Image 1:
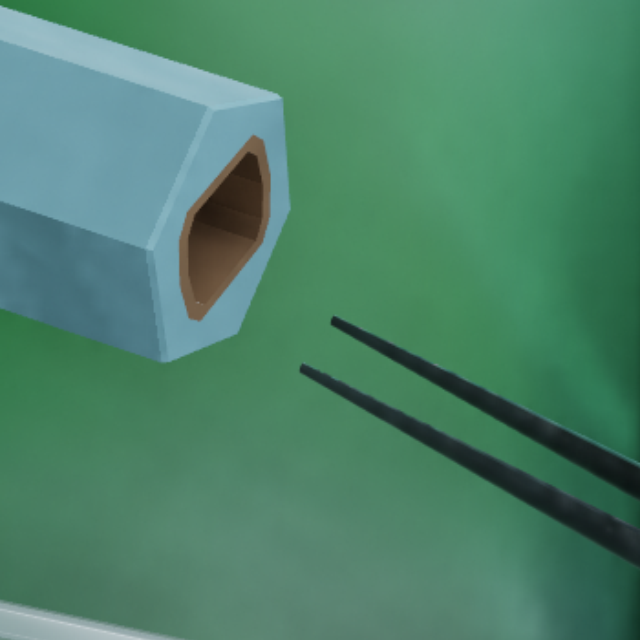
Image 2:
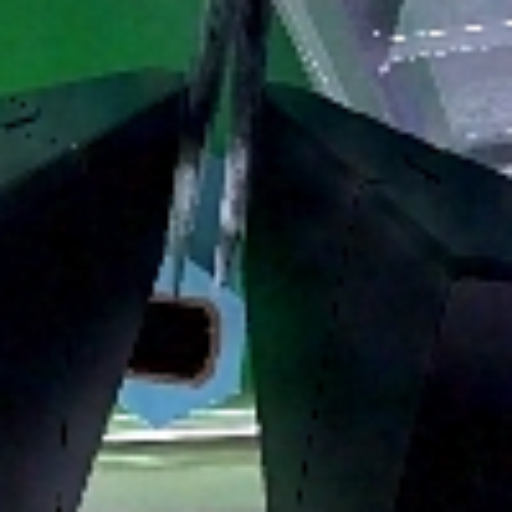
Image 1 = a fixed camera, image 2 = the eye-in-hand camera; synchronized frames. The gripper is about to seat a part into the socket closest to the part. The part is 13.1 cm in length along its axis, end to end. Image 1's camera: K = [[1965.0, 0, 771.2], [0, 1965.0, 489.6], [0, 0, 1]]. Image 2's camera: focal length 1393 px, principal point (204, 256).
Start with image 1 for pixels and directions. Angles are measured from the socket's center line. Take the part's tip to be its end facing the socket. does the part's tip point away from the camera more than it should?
no
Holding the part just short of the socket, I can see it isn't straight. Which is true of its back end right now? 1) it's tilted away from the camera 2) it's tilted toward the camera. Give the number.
1
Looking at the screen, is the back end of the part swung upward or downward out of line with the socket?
downward
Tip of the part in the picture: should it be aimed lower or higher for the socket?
lower
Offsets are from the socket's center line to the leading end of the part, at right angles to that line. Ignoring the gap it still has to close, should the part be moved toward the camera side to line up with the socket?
Yes
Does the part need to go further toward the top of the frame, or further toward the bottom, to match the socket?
Further toward the top
